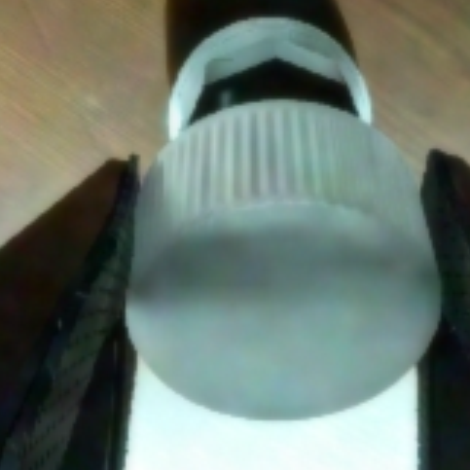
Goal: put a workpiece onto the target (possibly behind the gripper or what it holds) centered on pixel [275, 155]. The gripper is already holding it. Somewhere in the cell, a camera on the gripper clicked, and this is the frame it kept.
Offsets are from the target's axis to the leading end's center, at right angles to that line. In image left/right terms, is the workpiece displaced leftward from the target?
Yes
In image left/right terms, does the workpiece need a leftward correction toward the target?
No
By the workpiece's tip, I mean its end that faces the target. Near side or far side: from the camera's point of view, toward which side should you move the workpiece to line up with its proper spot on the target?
Near side
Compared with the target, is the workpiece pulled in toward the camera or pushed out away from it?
Pushed out
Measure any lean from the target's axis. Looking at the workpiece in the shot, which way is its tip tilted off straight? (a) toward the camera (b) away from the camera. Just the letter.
a
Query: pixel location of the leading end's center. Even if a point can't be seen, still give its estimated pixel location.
[278, 221]
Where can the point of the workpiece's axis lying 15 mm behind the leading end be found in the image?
[284, 319]
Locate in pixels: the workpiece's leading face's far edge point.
[292, 321]
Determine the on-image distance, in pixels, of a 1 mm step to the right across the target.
8.0
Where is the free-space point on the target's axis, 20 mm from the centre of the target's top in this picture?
[284, 217]
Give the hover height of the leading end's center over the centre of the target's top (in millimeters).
17 mm
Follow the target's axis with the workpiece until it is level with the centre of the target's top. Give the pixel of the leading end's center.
[271, 167]
